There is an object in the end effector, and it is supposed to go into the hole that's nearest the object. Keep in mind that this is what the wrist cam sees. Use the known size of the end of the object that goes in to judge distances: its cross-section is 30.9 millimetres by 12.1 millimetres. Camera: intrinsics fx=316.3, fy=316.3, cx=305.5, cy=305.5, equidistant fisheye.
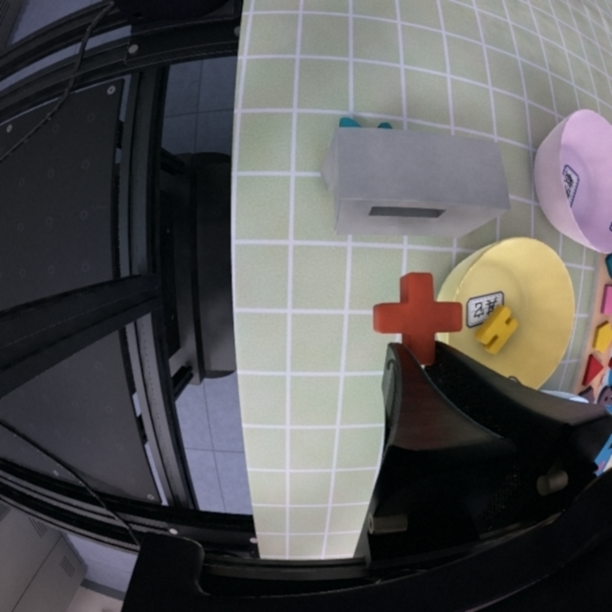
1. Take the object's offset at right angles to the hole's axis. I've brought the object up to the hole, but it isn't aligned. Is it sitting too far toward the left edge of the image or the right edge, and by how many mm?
The right edge, 1.9 mm

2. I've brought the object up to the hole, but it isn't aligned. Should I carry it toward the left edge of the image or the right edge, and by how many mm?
The left edge, 1.9 mm

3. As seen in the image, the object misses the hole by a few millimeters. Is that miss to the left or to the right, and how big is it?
To the right, 1.9 mm

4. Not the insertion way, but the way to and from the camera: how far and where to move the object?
9.5 mm farther from the camera

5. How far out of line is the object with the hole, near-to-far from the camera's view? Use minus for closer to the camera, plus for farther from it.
-9.5 mm
